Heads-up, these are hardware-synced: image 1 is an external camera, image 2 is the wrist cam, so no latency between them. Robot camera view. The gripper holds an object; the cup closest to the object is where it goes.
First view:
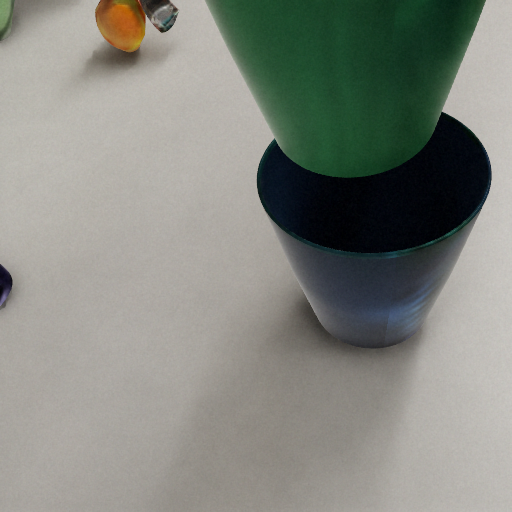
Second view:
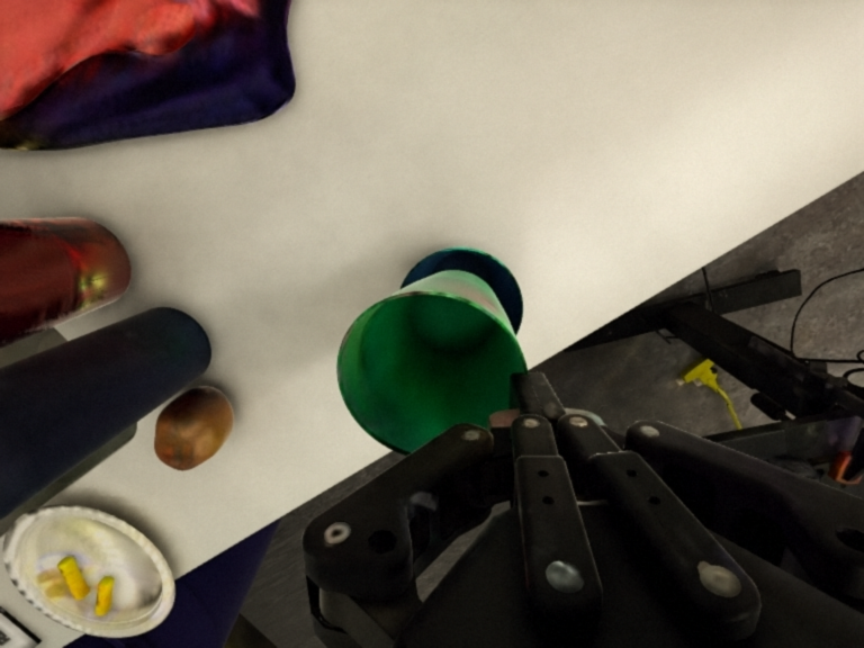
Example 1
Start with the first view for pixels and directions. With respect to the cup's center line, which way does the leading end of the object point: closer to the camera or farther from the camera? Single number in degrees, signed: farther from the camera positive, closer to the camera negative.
7
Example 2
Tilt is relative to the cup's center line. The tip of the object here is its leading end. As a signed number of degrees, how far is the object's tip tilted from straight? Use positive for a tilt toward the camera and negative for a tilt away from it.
-7°
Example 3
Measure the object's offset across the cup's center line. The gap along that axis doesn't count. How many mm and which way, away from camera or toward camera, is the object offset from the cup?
1.4 mm away from the camera.
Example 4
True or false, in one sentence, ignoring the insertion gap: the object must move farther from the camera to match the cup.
False, it must not move farther from the camera.
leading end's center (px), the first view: [352, 115]
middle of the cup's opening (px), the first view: [369, 167]
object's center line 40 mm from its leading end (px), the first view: [348, 1]
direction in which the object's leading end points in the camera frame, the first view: [0.17, 0.53, 0.83]
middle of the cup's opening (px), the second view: [459, 311]
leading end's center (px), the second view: [454, 313]
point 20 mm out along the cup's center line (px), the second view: [459, 321]
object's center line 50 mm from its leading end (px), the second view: [442, 352]
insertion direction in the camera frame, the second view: [0.07, -0.32, 0.95]
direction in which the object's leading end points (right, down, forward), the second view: [0.16, -0.38, 0.91]
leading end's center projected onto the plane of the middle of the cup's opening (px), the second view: [455, 303]
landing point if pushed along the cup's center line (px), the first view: [353, 164]
